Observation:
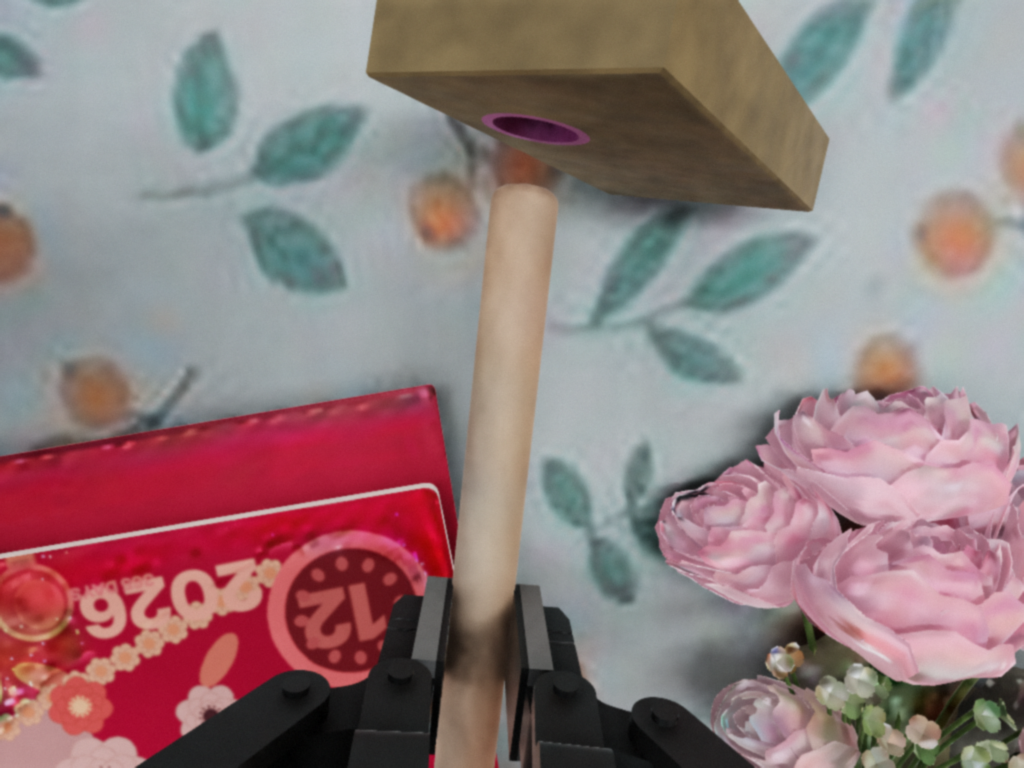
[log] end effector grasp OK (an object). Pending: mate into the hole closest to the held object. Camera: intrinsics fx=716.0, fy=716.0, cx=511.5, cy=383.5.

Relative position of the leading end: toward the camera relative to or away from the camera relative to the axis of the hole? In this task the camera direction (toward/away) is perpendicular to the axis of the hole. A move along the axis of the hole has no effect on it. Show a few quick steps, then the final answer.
Leading end at (526, 183), hole at (535, 130)
Gap along the axis ≈ 10.9 mm
Pushed straight in, it lands at (535, 134)
Its miss has a component of 3.9 px away from the camera
Scale that way ≈ 1.0 px/mm
Offset = 3.9 / 1.0 = 3.9 mm
So: Away
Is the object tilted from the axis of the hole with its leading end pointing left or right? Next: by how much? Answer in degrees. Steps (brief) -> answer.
Leading end at (526, 183)
50 mm back along its center line: (503, 400)
If it were straight, that would be at (487, 398)
The difference has a component of 16.3 px right
At about 4.25 px/mm, that's 16.3 / 4.25 = 3.8 mm
Its tail end leans asin(3.8 / 50) = 4° that way, so its leading end points left
So: Left, 4 degrees
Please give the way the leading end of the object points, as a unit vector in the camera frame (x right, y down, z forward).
[0.11, -0.98, -0.14]
